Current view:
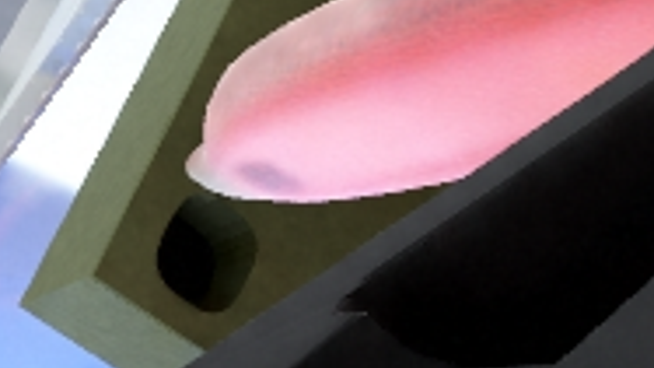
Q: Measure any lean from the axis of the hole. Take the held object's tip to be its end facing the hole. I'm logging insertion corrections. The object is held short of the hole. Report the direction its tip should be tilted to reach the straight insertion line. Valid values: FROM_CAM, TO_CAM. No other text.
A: TO_CAM
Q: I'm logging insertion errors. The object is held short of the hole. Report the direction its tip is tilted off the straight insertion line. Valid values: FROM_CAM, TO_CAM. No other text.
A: FROM_CAM
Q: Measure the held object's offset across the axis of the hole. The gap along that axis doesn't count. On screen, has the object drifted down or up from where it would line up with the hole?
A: Up
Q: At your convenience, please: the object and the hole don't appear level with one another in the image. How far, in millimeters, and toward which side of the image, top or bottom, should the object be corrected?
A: Toward the bottom, 10.3 mm
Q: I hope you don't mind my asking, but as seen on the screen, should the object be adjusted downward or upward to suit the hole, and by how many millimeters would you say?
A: Downward, 10.3 mm
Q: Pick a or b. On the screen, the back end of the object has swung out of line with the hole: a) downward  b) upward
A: a
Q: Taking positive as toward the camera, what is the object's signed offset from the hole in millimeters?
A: +2.5 mm
